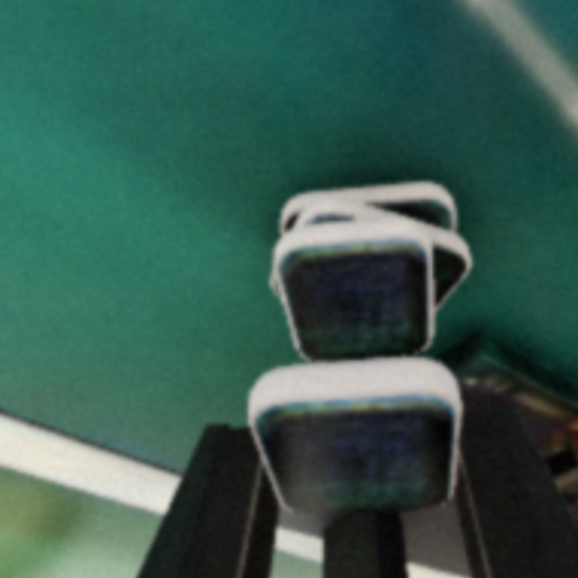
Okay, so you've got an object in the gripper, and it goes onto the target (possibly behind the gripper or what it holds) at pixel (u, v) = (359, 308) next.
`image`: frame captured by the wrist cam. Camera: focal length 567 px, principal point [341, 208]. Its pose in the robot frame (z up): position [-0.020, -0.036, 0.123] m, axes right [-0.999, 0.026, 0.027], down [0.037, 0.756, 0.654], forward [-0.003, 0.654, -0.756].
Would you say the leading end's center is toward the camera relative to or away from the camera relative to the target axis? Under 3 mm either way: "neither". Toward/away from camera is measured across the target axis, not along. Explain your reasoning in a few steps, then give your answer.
Leading end at [358, 413], target at [359, 308]
Gap along the axis ≈ 30.6 mm
Pushed straight on, it lands at [352, 297]
Its miss has a component of 10.8 px toward the camera
Scale that way ≈ 2.61 px/mm
Offset = 10.8 / 2.61 = 4.1 mm
So: Toward
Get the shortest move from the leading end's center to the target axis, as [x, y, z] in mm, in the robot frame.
[-1.7, 4.1, 0.0]
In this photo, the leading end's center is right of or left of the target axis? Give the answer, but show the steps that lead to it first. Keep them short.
Leading end at [358, 413], target at [359, 308]
Gap along the axis ≈ 30.6 mm
Pushed straight on, it lands at [352, 297]
Its miss has a component of 6.3 px left
Scale that way ≈ 4.04 px/mm
Offset = 6.3 / 4.04 = 1.6 mm
So: Left
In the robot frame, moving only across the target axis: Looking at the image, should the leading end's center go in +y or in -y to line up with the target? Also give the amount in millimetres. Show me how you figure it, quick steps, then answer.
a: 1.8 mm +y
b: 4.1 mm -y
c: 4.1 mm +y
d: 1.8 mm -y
Move right ≈ 1.6 mm, along [-1.00, -0.03, 0.00]
Move away from the camera ≈ 4.1 mm, along [-0.03, 1.00, 0.00]
y: 1.6 × -0.03 + 4.1 × 1.0 = 4.1 mm
So: c
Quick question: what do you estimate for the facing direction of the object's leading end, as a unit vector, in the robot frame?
[-0.01, 0.01, -1.00]
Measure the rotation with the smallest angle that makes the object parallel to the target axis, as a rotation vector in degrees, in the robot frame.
[0, 0, 0]
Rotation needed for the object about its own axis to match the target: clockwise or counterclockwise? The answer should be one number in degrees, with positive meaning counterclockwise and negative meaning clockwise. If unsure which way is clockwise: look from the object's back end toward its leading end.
+1
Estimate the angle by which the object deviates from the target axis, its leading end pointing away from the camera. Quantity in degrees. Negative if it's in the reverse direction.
0
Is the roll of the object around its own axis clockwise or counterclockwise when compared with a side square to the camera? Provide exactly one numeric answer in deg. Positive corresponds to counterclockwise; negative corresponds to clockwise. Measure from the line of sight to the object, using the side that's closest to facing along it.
+3
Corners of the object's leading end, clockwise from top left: [266, 360], [435, 347], [432, 456], [298, 465]
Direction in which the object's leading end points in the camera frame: [-0.02, -0.65, 0.76]
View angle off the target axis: 51 degrees
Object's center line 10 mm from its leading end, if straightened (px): [361, 462]
